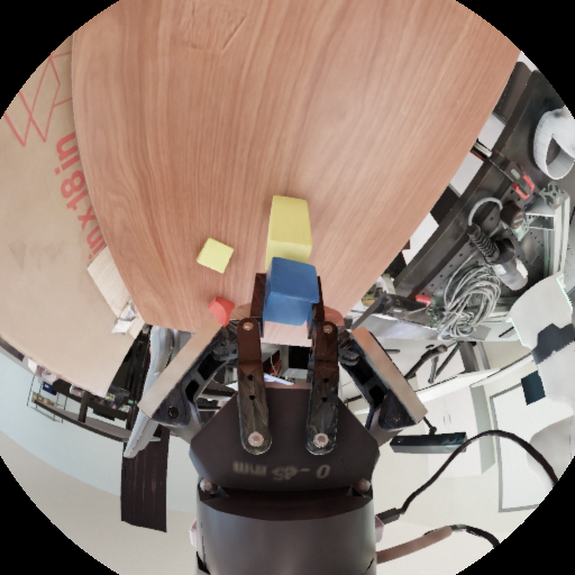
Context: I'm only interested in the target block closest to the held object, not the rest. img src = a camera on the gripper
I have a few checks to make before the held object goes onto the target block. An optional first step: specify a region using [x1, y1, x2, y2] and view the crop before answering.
[230, 230, 350, 350]
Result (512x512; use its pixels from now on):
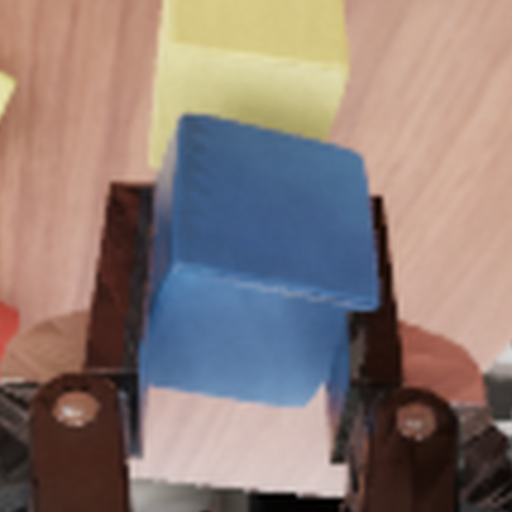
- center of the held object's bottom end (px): [246, 191]
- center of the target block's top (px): [244, 125]
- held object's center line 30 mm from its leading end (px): [246, 343]
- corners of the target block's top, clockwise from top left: [165, 47], [354, 72], [311, 192], [145, 173]
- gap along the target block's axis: 7.8 mm
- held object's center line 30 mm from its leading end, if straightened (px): [246, 350]

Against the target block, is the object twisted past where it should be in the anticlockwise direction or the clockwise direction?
clockwise

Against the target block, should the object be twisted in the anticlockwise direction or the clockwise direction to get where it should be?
anticlockwise

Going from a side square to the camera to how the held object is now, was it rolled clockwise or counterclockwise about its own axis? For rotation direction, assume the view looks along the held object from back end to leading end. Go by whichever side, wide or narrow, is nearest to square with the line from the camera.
clockwise

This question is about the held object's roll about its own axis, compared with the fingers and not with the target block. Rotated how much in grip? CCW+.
-14°

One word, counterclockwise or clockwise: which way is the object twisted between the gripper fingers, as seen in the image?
clockwise

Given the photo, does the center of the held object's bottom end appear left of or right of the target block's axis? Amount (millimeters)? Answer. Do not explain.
right, 0.3 mm

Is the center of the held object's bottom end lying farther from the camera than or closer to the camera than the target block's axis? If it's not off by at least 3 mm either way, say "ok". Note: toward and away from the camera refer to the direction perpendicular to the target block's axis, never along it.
farther

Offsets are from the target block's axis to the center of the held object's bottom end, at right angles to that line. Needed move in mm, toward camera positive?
7.3 mm
